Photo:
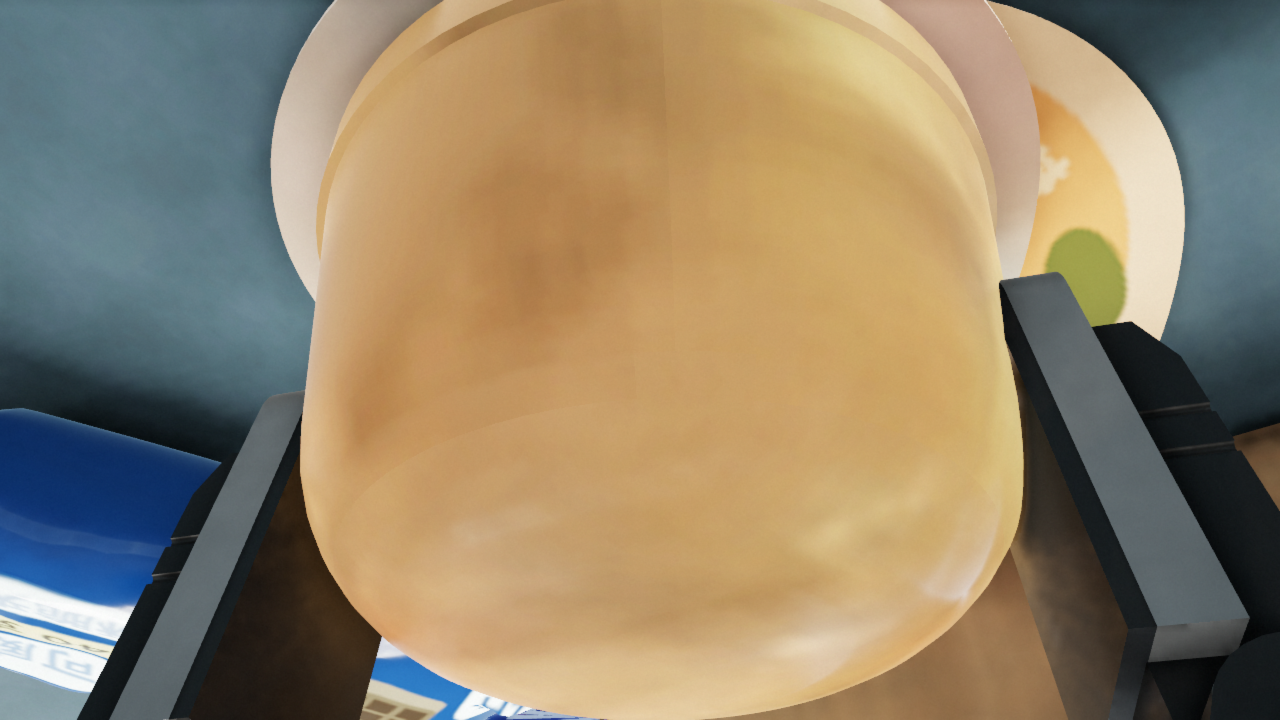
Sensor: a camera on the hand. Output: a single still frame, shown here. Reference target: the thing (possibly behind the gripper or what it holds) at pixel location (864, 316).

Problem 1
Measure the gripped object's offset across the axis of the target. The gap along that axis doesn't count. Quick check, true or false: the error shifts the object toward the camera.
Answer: True

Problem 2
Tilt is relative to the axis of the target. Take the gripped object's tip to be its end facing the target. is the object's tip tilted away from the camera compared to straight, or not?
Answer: no

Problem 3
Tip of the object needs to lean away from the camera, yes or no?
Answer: Yes

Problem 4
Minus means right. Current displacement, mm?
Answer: 22.7 mm
